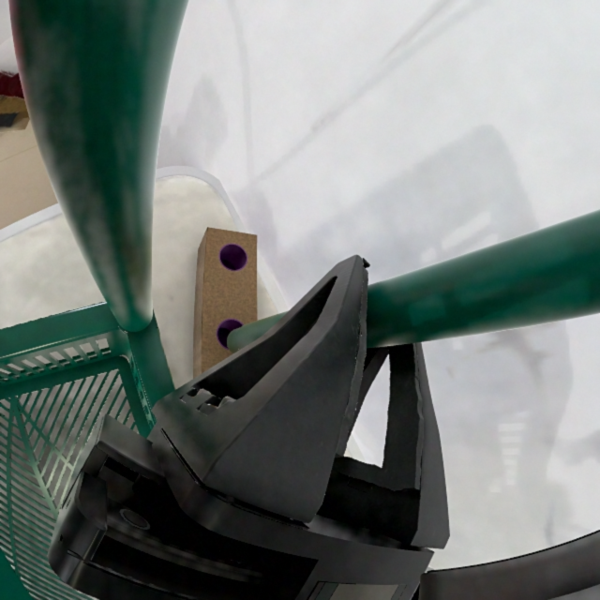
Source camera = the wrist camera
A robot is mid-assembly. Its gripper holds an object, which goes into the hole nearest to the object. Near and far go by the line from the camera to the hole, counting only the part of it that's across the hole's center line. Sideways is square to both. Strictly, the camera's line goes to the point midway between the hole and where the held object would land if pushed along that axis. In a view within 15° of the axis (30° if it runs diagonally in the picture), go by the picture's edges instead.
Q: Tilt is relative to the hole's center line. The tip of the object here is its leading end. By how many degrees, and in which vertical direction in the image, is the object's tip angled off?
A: 6.0° up

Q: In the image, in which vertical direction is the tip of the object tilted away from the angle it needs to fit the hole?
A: Up

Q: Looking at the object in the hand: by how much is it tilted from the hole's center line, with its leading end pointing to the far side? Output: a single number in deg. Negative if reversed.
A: -1.7

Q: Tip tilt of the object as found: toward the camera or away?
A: As found, the tip is tilted 1.7° toward the camera.

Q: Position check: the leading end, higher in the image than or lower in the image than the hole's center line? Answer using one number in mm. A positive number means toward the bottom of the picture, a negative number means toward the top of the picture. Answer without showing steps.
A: 7.3

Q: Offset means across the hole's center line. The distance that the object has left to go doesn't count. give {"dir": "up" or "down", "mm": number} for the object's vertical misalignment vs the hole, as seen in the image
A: {"dir": "down", "mm": 7.3}

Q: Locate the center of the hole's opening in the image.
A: (232, 334)

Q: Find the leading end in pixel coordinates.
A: (239, 342)

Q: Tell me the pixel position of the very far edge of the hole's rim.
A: (244, 327)

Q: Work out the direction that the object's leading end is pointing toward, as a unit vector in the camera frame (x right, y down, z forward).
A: [-0.53, 0.19, 0.83]

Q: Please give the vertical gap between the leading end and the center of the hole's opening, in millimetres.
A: 16.1

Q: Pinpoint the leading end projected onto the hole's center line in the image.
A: (238, 330)

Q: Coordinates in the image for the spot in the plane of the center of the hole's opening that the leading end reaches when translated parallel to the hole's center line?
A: (233, 345)

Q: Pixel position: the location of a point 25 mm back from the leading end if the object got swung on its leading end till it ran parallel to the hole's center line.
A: (251, 336)
